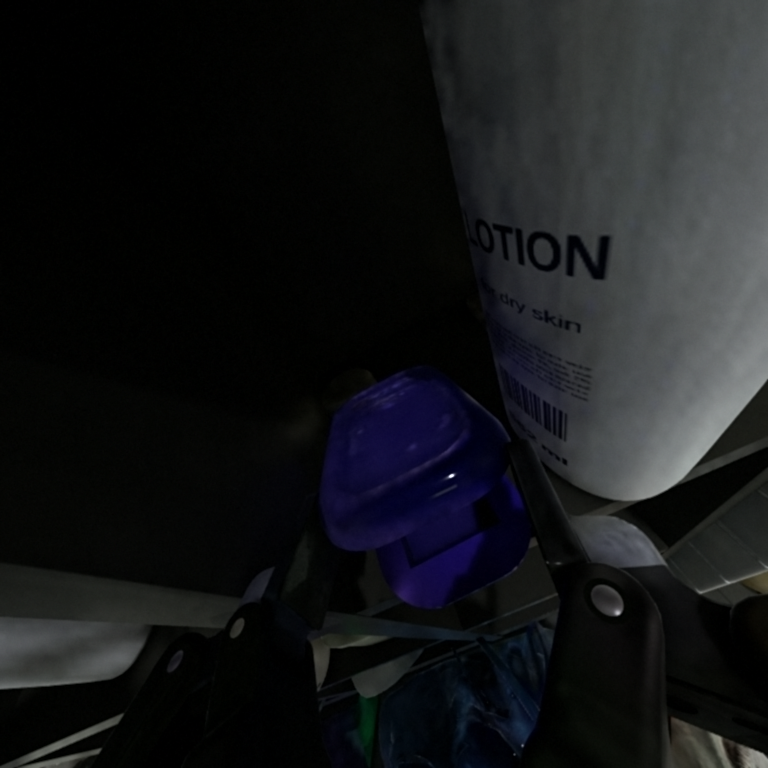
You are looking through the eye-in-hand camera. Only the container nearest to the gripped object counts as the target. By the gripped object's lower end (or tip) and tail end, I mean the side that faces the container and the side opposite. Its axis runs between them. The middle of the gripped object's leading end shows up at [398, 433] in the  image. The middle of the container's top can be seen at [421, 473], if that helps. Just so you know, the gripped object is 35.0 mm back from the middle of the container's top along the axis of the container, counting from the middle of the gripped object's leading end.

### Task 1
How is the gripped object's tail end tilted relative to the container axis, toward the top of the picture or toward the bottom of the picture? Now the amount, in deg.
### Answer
23.6° up
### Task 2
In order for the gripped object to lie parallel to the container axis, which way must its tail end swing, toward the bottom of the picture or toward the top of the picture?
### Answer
Down
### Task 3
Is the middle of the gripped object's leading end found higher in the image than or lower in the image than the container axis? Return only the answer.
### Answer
Higher
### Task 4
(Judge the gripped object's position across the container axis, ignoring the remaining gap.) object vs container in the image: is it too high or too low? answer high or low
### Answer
high
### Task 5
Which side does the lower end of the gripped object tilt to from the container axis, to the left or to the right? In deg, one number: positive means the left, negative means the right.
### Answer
-5.1
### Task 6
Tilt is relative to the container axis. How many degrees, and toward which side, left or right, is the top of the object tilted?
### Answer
5.1 degrees, left
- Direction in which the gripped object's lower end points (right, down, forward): [0.45, 0.84, 0.31]
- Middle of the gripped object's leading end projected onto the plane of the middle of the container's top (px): [421, 465]
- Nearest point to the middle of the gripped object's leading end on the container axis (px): [397, 442]
